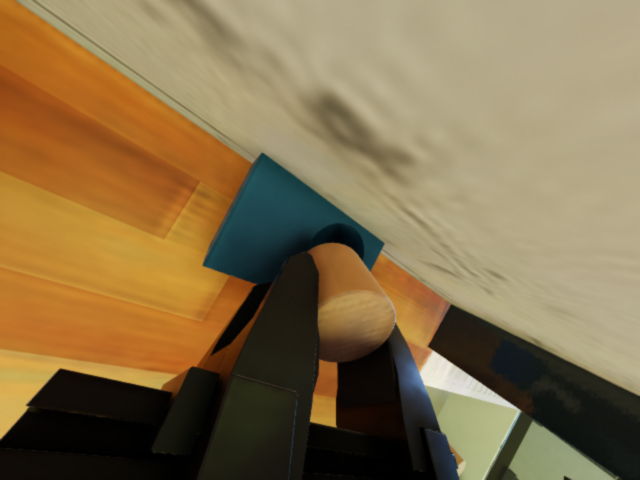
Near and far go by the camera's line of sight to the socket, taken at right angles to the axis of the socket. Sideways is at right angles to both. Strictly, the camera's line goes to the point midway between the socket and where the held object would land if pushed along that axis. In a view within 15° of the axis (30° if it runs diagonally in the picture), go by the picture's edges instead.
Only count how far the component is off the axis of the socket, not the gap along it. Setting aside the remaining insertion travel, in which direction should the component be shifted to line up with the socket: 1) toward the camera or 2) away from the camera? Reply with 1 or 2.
2

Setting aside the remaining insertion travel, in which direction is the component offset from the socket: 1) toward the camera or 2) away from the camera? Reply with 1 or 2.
1

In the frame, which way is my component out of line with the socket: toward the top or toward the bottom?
bottom

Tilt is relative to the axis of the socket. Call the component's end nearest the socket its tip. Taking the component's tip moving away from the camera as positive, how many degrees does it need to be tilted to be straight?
-3.2°

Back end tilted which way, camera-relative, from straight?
Toward the camera.

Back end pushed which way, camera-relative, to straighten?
Away from the camera.

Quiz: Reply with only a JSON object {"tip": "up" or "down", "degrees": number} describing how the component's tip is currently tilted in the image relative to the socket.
{"tip": "up", "degrees": 17.9}
